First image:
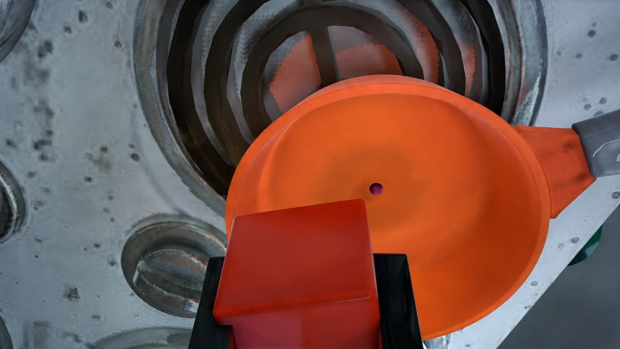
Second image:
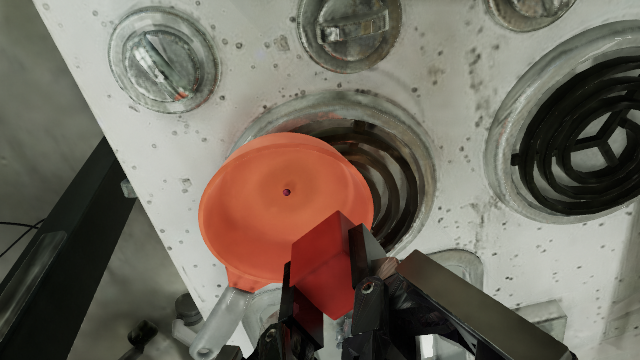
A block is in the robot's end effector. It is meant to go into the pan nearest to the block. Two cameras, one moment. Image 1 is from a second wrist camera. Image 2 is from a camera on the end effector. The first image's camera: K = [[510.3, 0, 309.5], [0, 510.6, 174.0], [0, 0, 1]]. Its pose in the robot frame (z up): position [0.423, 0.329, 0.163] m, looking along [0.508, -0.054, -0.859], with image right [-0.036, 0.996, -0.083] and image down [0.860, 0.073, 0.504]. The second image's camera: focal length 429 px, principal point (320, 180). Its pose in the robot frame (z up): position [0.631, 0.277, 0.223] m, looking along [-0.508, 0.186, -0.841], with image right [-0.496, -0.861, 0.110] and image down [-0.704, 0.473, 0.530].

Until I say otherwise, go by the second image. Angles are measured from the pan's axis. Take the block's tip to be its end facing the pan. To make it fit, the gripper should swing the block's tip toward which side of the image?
Left
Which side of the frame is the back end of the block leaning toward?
Left
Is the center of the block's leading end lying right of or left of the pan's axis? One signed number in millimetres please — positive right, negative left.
21.6
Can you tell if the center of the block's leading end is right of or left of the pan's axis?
right
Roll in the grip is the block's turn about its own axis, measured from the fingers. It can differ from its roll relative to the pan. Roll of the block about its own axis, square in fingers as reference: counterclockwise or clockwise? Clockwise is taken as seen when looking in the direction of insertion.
counterclockwise
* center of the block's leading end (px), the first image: (309, 253)
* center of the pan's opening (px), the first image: (383, 233)
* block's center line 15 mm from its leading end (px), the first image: (308, 300)
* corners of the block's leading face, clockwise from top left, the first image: (232, 213), (364, 195), (379, 288), (262, 302)
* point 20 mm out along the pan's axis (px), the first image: (386, 282)
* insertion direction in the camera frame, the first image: [0.08, -0.50, 0.86]
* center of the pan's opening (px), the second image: (287, 220)
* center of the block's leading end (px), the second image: (334, 244)
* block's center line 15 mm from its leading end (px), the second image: (336, 265)
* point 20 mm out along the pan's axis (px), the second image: (289, 246)
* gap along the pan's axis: 22.6 mm
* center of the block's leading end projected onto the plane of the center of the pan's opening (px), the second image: (328, 215)
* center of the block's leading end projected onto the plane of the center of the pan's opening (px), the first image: (316, 201)
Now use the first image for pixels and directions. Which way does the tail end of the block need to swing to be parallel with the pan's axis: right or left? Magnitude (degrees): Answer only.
left, 3.8 degrees
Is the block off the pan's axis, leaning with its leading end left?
yes
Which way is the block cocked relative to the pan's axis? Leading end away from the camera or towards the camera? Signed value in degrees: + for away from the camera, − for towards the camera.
-3.3
